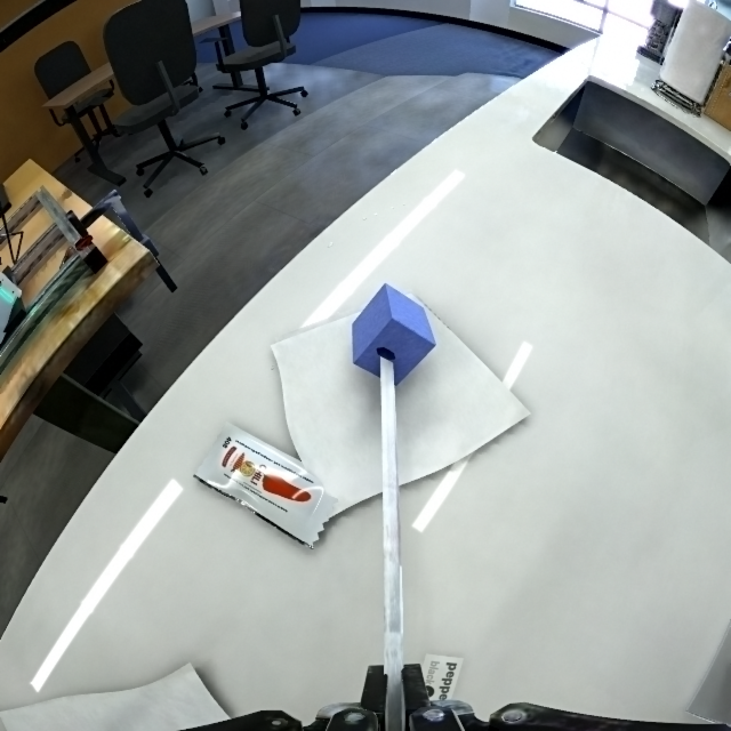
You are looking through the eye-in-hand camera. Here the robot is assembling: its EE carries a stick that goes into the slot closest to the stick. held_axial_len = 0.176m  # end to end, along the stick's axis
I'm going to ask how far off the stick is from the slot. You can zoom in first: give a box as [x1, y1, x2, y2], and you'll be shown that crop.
[320, 310, 440, 430]
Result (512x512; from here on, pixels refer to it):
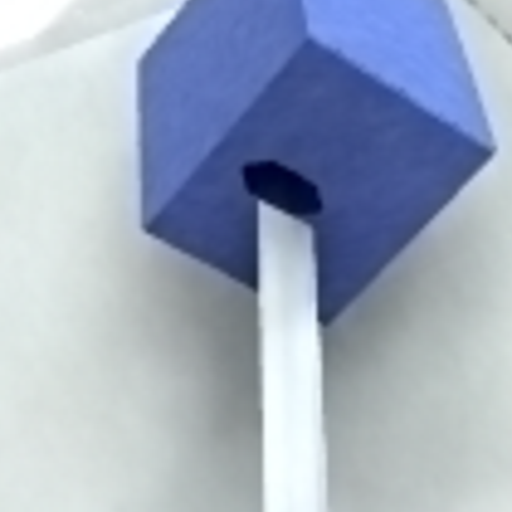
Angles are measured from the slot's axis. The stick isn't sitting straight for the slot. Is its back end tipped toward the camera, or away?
Away
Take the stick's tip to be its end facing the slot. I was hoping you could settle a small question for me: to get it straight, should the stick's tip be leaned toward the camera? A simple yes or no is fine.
No
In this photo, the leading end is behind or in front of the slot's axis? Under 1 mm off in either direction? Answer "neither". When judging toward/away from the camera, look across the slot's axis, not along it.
behind
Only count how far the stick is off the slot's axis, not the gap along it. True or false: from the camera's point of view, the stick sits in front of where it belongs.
False
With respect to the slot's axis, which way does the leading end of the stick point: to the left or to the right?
right
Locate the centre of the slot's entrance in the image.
(282, 188)
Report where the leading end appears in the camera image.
(285, 214)
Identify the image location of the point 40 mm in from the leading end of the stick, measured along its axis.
(295, 477)
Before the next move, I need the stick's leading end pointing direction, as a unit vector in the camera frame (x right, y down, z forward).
[0.01, -0.72, 0.70]
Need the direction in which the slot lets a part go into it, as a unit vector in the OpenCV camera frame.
[-0.04, -0.62, 0.79]
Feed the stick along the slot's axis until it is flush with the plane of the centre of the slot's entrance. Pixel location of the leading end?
(283, 203)
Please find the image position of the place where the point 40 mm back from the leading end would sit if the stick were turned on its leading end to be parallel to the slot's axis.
(317, 444)
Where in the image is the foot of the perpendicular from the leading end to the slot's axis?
(284, 199)
